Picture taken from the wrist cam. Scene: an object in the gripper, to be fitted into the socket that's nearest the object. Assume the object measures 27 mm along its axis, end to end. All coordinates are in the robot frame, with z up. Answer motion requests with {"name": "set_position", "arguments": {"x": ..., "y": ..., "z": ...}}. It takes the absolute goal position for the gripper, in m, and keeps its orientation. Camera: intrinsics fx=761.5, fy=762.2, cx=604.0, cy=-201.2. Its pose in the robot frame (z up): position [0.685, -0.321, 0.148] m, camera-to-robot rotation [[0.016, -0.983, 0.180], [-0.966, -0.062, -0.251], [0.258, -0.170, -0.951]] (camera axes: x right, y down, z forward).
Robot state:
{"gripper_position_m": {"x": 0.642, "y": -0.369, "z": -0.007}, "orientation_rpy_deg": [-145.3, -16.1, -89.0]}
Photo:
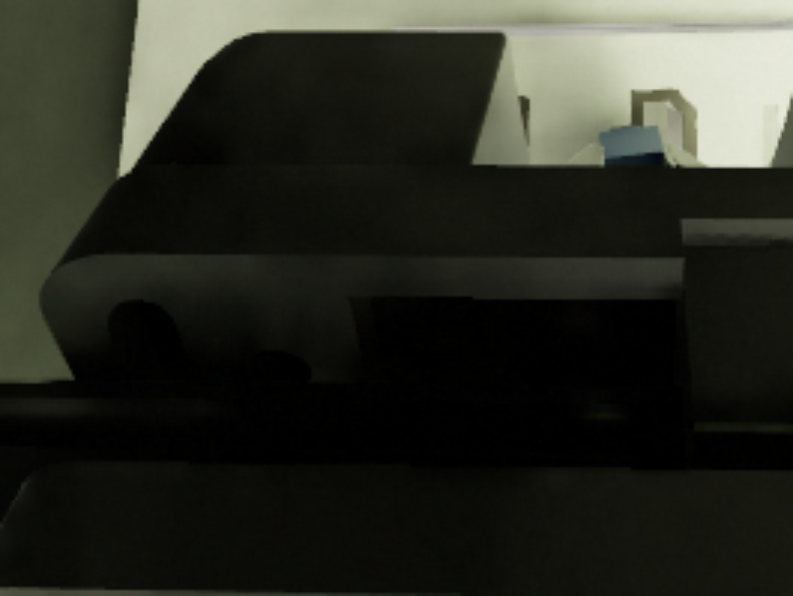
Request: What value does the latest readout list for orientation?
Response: [-145.3, -16.1, -89.0]
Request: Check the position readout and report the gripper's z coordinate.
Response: -0.007 m
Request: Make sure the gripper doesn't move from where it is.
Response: {"name": "set_position", "arguments": {"x": 0.642, "y": -0.369, "z": -0.007}}
